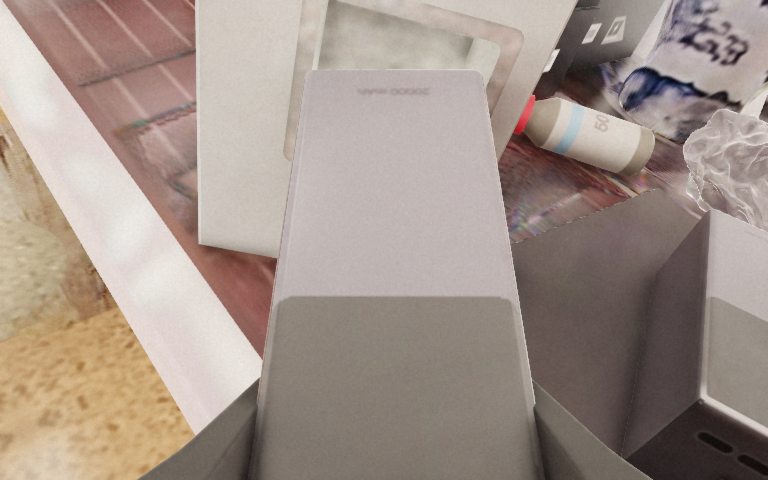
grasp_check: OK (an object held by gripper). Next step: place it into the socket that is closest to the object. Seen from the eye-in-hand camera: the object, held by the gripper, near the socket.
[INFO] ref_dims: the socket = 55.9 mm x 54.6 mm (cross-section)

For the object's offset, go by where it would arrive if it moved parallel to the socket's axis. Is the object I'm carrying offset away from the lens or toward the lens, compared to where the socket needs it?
It's offset away from the lens.

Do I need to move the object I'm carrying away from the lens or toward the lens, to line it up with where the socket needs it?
I need to move it toward the lens.

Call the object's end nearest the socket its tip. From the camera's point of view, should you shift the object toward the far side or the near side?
The near side

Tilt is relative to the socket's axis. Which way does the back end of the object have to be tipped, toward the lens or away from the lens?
Toward the lens

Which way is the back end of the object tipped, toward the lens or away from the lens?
Away from the lens

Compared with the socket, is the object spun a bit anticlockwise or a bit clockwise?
anticlockwise
